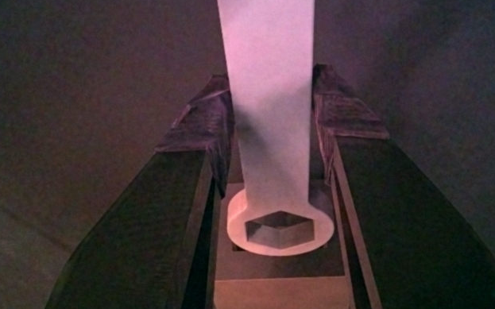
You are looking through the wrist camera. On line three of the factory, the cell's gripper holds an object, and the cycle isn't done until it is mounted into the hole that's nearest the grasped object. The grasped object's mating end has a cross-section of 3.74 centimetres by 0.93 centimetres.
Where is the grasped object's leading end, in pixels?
(281, 245)
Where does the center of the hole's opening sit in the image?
(279, 238)
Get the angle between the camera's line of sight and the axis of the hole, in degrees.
28
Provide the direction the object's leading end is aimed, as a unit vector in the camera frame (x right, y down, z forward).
[0.06, 0.61, 0.79]
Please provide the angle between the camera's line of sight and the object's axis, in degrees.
28
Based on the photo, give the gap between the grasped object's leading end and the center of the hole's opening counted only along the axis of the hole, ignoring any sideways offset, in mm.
12.1
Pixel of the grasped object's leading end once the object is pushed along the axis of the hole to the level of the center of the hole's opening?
(282, 259)
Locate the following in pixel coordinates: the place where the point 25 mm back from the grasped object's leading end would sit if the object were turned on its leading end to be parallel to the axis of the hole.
(279, 211)
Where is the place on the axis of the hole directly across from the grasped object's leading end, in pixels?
(278, 223)
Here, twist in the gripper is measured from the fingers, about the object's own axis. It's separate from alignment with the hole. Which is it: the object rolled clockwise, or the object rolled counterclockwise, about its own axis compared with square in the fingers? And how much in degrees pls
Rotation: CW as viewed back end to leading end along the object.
0°
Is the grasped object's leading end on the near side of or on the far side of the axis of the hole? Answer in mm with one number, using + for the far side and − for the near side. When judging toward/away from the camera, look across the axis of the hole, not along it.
-9.7
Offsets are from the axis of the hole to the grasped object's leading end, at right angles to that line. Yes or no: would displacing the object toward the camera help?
No
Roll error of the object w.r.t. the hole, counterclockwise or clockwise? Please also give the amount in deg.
1° clockwise
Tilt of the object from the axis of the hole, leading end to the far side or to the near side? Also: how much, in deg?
0°
